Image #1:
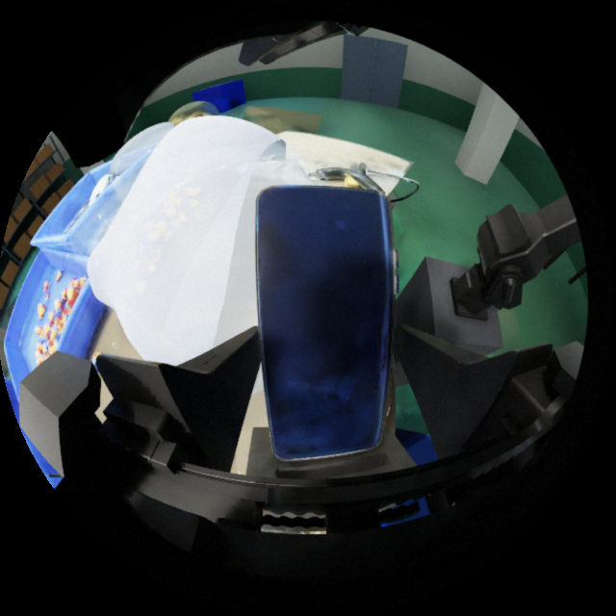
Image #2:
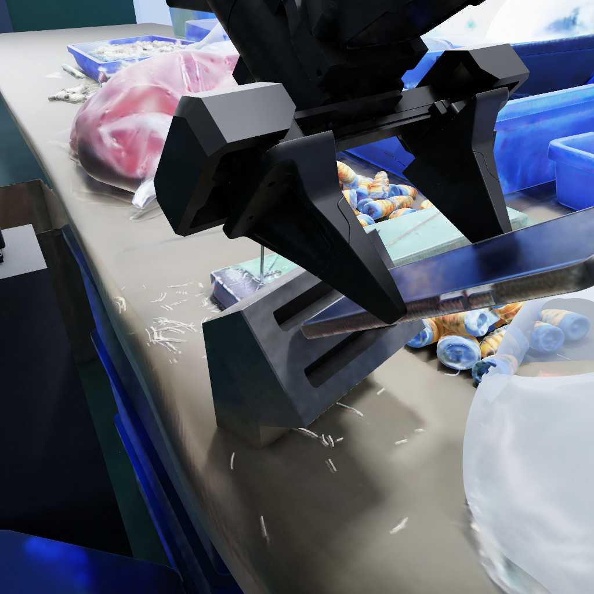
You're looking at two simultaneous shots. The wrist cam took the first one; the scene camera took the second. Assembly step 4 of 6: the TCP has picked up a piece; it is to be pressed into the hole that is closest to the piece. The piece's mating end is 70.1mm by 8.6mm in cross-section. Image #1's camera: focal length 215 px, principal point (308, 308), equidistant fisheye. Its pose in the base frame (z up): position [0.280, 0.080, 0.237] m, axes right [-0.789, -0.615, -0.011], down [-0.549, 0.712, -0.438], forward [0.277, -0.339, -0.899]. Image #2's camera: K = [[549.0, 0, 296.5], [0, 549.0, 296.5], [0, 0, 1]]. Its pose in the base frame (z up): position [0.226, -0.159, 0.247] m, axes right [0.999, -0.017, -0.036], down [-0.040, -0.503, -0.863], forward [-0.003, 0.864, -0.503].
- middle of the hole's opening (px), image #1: (334, 469)
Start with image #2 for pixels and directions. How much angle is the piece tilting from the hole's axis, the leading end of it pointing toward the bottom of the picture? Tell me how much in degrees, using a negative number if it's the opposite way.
0
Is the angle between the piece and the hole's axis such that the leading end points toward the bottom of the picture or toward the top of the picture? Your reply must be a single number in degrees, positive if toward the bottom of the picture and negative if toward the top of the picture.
0
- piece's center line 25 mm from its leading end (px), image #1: (329, 426)
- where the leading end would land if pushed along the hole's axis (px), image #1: (328, 459)
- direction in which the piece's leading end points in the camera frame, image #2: [-0.52, 0.16, 0.84]
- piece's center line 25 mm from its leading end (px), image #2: (371, 297)
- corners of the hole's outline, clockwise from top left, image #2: (271, 312), (363, 254), (373, 273), (283, 334)
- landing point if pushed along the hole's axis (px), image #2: (336, 306)
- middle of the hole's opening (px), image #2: (326, 291)
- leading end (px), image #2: (342, 304)
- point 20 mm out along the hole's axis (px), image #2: (348, 284)
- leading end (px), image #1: (328, 454)
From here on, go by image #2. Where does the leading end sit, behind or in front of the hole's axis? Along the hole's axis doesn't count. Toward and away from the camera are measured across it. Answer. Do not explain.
behind
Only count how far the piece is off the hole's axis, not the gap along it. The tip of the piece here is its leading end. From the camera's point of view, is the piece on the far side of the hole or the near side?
The far side
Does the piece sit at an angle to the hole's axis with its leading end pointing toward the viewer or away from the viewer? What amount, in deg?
1 degree away
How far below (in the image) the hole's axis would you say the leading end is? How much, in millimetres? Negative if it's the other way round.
9.4
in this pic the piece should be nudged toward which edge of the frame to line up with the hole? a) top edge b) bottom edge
a
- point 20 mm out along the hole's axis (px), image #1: (334, 448)
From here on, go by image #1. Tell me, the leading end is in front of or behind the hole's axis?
behind
